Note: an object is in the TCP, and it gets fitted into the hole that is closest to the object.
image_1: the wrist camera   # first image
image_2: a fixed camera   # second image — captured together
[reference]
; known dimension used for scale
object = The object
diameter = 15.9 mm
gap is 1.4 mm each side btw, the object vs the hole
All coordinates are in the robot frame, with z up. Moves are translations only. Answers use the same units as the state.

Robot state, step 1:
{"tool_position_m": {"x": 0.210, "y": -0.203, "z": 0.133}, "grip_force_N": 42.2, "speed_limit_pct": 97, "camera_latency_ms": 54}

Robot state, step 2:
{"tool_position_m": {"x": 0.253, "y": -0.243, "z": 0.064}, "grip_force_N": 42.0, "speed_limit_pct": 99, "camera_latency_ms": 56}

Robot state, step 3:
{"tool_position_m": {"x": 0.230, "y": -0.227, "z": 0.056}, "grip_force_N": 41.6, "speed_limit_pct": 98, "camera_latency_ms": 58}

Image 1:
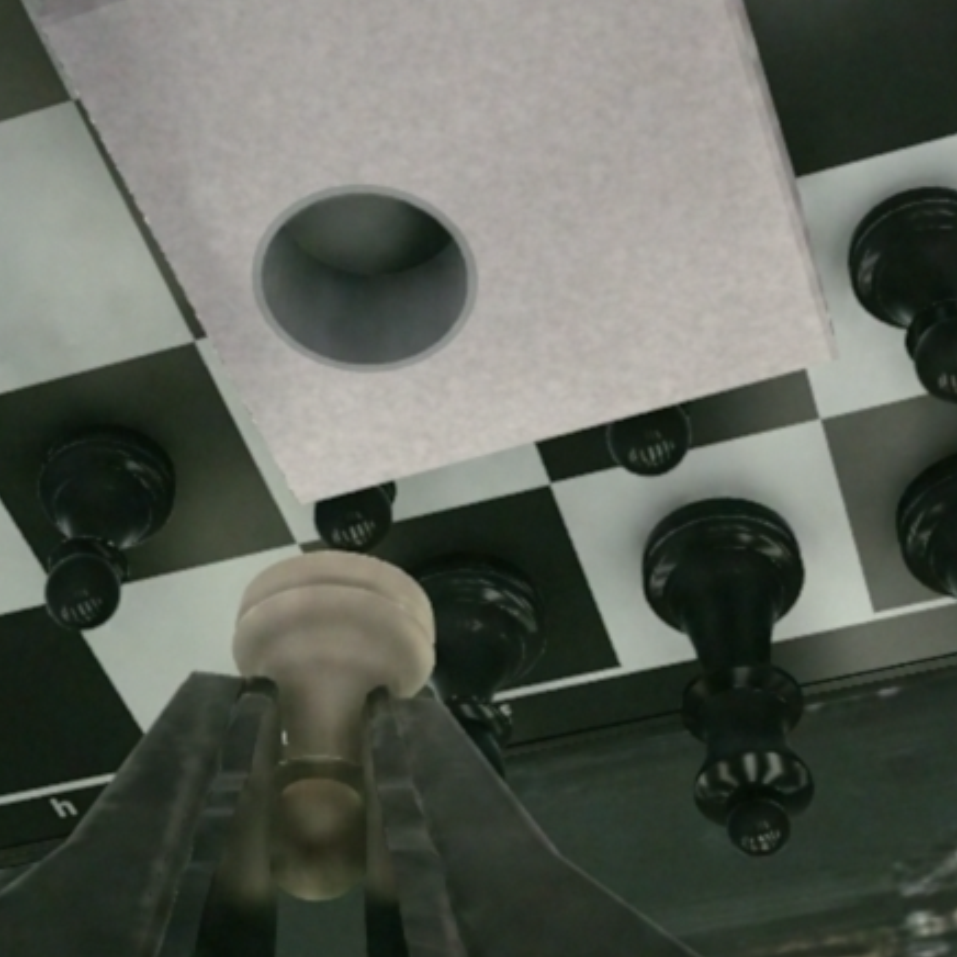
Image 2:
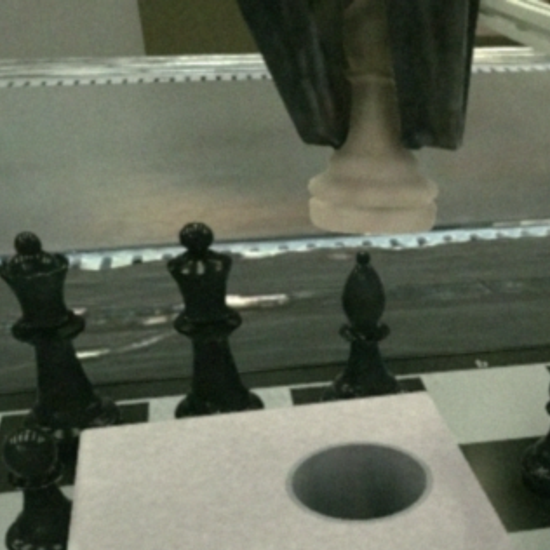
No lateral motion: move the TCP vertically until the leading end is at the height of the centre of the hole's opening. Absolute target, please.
{"x": 0.230, "y": -0.227, "z": 0.024}
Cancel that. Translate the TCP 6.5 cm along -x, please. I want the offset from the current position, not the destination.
{"x": -0.065, "y": 0.000, "z": 0.000}
